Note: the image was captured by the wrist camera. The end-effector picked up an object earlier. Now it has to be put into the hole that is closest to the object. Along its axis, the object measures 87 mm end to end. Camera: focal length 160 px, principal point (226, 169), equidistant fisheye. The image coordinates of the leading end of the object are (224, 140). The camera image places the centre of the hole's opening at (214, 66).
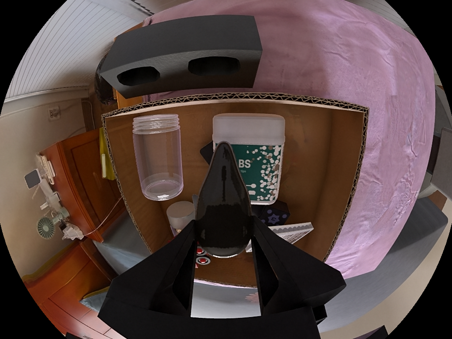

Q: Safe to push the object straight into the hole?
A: No. Swing the object's tail end 9° toward the viewer, pivoting on its leading end. Move the object 0.74 cm to the left and 0.83 cm toward the viewer. Then push it straight in.
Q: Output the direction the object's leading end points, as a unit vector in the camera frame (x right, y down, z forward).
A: [0.01, -1.00, -0.05]
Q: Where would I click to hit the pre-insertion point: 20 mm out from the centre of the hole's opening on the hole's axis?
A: (213, 85)
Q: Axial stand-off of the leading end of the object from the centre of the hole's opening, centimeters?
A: 5.95 cm
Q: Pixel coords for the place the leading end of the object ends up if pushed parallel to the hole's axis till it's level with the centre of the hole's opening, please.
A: (223, 72)
